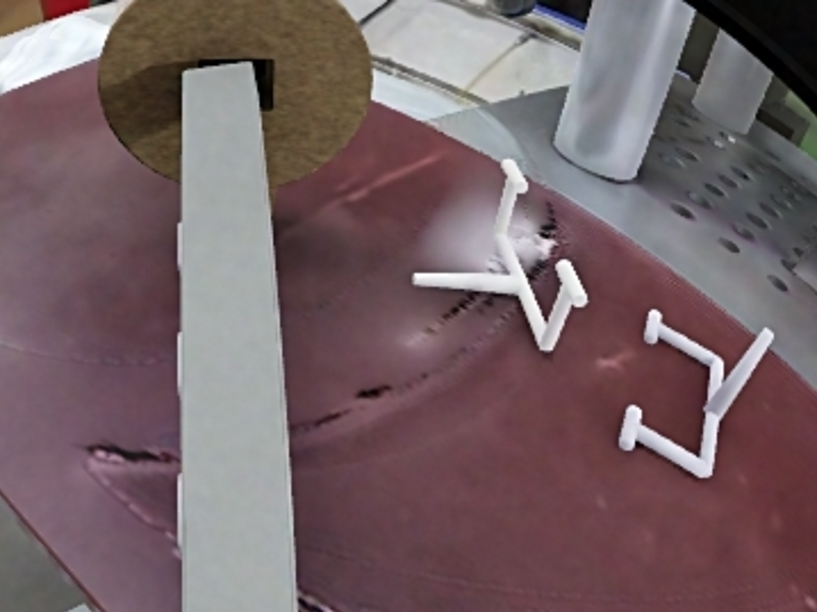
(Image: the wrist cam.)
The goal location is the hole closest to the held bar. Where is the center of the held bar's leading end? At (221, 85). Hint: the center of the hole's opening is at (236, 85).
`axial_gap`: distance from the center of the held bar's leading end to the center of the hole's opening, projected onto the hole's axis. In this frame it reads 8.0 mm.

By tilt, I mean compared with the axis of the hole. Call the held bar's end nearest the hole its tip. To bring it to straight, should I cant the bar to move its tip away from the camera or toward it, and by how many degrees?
Tip away from the camera, 13°

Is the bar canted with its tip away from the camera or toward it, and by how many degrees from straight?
Tip toward the camera, 13°

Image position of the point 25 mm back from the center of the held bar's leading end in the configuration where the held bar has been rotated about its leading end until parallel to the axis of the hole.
(224, 129)

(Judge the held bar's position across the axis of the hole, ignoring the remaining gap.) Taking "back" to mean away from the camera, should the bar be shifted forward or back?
back

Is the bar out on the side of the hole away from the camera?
No

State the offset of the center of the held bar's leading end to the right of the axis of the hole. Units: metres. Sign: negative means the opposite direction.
-0.0032

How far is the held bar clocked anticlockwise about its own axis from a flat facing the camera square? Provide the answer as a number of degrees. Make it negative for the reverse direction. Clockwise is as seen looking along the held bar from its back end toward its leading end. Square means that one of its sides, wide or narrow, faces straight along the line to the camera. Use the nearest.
7

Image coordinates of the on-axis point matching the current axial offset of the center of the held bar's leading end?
(237, 97)

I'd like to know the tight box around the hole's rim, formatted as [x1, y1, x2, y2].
[196, 58, 274, 112]

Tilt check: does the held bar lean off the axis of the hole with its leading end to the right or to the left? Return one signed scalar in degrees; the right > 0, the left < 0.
1

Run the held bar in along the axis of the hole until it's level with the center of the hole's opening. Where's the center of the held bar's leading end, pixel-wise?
(220, 73)
